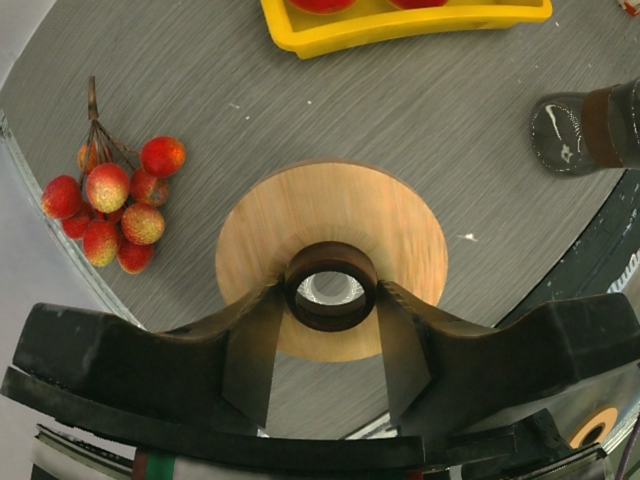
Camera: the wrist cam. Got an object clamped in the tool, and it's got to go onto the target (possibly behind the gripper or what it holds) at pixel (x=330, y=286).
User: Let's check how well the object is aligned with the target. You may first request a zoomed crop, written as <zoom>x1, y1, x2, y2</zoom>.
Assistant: <zoom>180, 130, 480, 430</zoom>
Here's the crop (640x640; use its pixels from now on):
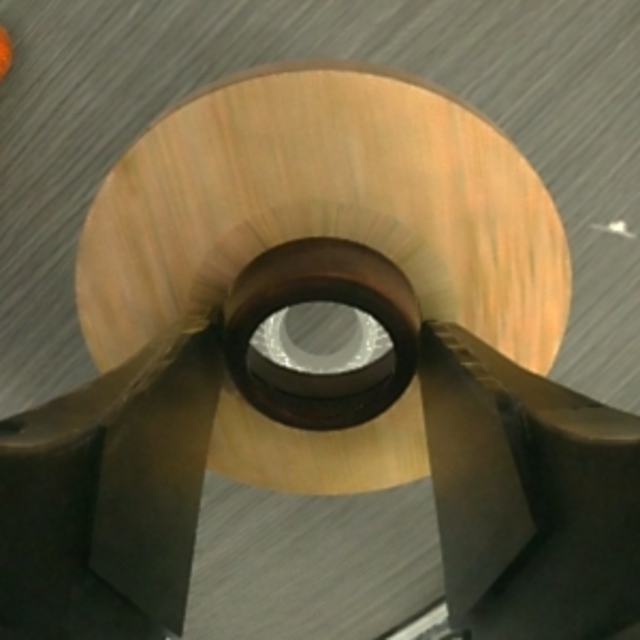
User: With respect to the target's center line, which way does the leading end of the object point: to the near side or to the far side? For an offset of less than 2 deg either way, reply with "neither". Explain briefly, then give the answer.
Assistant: If it were straight, the object would be seen about 17° from end-on
It's seen about 32° from end-on
Its back end leans 32 - 17 = 15° to the far side, so its leading end points to the near side
=> Near side
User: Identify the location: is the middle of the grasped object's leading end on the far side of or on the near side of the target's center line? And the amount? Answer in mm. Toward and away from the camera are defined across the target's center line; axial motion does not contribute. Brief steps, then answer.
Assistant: Leading end at [322, 298], target at [320, 334]
Gap along the axis ≈ 25.3 mm
Pushed straight on, it lands at [323, 273]
Its miss has a component of 61.4 px to the near side
Scale that way ≈ 3.26 px/mm
Offset = 61.4 / 3.26 = 18.8 mm
=> Near side, 18.8 mm
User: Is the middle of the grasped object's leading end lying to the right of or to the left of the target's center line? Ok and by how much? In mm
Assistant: Right, 0.2 mm
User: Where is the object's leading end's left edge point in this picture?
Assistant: [92, 289]
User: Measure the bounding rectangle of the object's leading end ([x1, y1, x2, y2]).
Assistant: [90, 59, 556, 465]
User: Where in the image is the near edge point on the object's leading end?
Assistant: [330, 57]
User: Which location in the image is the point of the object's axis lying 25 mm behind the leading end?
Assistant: [321, 358]
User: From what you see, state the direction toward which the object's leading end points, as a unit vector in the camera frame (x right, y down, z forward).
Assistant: [0.05, -0.44, 0.90]
